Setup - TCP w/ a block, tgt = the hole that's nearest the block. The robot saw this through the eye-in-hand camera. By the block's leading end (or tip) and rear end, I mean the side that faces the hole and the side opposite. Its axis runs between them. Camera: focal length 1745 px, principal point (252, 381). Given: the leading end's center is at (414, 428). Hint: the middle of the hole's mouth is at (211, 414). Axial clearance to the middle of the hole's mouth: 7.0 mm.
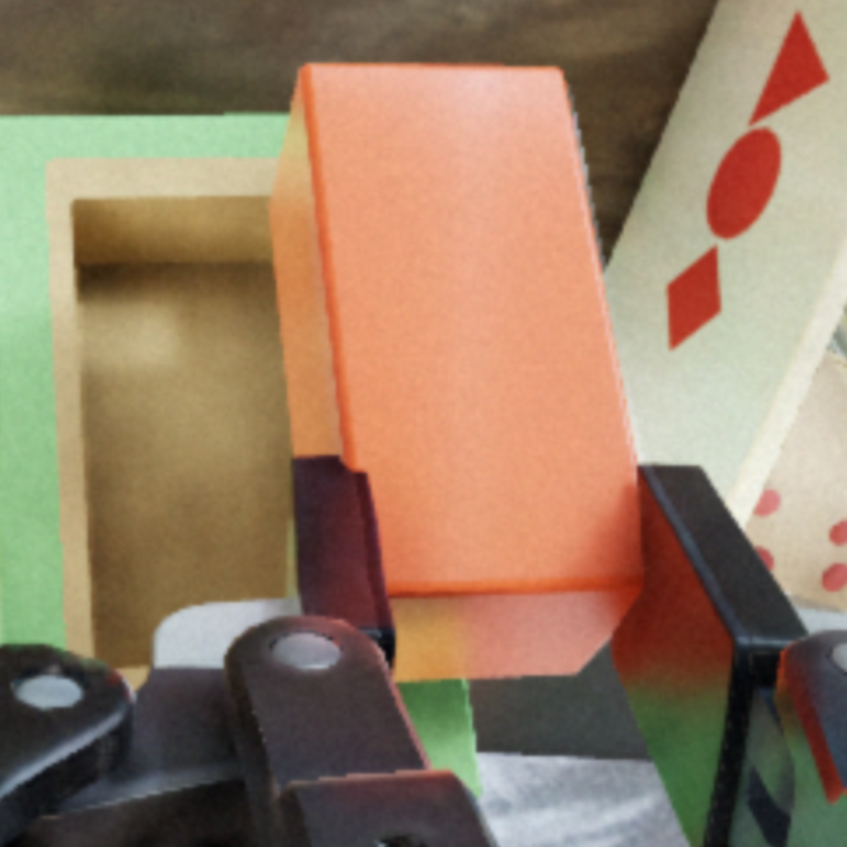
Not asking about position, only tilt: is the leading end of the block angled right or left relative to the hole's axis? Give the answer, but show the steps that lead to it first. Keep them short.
Leading end at (414, 428)
20 mm back along its center line: (456, 349)
If it were straight, that would be at (451, 348)
The difference has a component of 5.0 px right
At about 9.61 px/mm, that's 5.0 / 9.61 = 0.5 mm
Its rear end leans asin(0.5 / 20) = 1° that way, so its leading end points left
Answer: left

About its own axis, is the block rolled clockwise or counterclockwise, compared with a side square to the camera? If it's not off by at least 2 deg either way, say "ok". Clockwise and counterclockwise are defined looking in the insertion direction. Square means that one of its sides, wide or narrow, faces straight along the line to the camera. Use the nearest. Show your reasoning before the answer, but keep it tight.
Across its leading end, its midline runs from (289, 430) to (537, 425)
Square to the camera, that would run from (302, 368) to (528, 488)
So it's rolled about 32° counterclockwise
Answer: counterclockwise

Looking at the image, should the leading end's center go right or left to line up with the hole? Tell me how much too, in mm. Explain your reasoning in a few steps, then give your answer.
Leading end at (414, 428), hole at (211, 414)
Gap along the axis ≈ 7.0 mm
Pushed straight in, it lands at (403, 452)
Its miss has a component of 194.0 px right
Scale that way ≈ 8.48 px/mm
Offset = 194.0 / 8.48 = 22.9 mm
Answer: 22.9 mm left

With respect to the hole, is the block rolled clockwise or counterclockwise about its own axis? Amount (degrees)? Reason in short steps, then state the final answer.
Across its leading end, its midline runs from (289, 430) to (537, 425)
Matched to the hole, that would run from (289, 431) to (537, 425)
So it's rolled about 0°
Answer: 0 deg

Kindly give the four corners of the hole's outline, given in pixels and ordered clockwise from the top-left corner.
(70, 198), (312, 194), (368, 655), (93, 669)

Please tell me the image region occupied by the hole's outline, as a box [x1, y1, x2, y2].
[70, 194, 368, 669]

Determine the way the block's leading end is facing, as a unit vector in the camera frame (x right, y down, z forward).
[-0.14, 0.44, 0.89]

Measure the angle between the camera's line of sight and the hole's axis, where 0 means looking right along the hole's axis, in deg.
26

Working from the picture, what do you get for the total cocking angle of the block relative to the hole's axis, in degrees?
2
